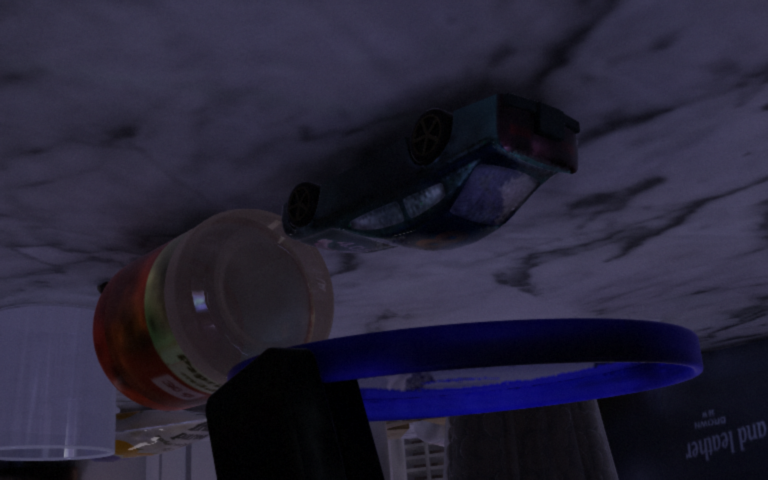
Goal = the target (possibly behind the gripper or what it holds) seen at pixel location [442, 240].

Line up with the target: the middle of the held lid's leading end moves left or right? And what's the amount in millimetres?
Left, 1 mm
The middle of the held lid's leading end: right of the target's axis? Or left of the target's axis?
Right
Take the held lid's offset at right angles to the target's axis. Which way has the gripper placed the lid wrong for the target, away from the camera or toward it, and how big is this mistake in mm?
Away from the camera, 2 mm.
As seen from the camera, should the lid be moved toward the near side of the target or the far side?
near
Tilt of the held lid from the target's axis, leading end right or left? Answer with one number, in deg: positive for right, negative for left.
0
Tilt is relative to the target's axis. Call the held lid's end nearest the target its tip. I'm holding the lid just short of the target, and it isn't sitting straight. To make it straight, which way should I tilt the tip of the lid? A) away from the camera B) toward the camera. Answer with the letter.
A
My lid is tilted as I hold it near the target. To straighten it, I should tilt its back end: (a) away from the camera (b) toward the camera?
b
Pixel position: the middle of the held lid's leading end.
[457, 360]
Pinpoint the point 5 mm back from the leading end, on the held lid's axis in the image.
[460, 386]
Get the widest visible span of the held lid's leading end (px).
471 px
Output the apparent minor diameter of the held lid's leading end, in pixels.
68 px
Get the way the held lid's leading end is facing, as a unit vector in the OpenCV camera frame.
[-0.07, -0.96, 0.29]
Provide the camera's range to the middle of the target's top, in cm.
16.3 cm
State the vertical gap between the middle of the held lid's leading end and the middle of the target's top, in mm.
24 mm
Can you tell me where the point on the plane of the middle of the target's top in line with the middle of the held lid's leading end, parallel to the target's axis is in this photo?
[446, 242]
